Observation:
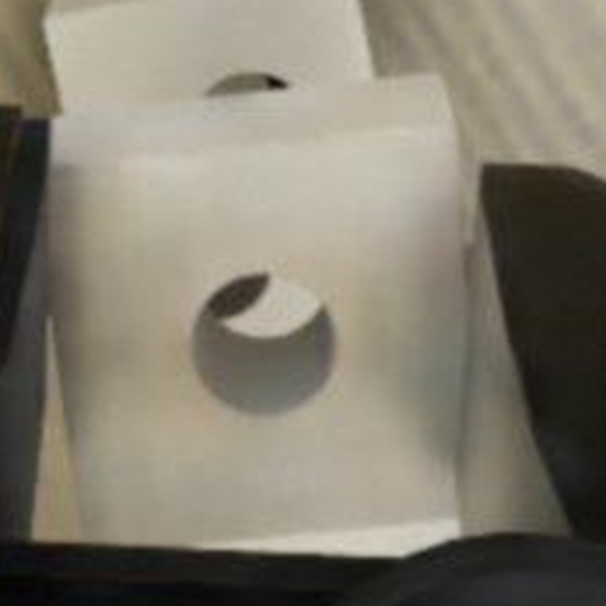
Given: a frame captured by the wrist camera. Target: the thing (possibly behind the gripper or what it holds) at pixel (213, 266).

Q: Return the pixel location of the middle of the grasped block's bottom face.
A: (266, 273)
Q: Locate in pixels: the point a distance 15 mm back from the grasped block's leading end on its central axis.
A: (265, 345)
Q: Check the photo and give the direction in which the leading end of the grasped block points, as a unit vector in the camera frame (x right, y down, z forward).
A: [-0.01, -0.10, 0.99]
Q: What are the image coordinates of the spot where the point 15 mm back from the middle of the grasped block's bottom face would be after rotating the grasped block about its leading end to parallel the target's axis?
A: (265, 347)
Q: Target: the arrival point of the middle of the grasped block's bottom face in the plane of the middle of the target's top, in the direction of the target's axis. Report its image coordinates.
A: (266, 267)
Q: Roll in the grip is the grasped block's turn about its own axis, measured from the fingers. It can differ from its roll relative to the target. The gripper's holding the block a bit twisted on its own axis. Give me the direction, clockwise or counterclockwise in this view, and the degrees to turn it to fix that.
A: Clockwise, 9.3°
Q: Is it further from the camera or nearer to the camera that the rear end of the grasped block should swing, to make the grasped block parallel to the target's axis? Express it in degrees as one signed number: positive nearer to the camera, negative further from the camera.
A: -0.4
